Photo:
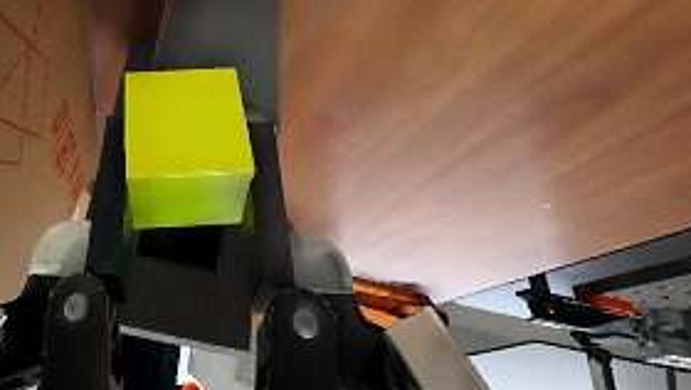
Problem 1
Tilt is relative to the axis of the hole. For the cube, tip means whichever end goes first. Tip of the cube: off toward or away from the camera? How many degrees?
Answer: Toward, 5°

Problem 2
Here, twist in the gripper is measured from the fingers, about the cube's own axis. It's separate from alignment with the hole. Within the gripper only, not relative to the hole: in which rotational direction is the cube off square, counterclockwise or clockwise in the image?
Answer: Counterclockwise

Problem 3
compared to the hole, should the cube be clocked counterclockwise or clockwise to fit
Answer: clockwise

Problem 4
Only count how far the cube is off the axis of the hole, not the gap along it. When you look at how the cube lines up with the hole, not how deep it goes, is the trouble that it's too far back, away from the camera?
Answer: No
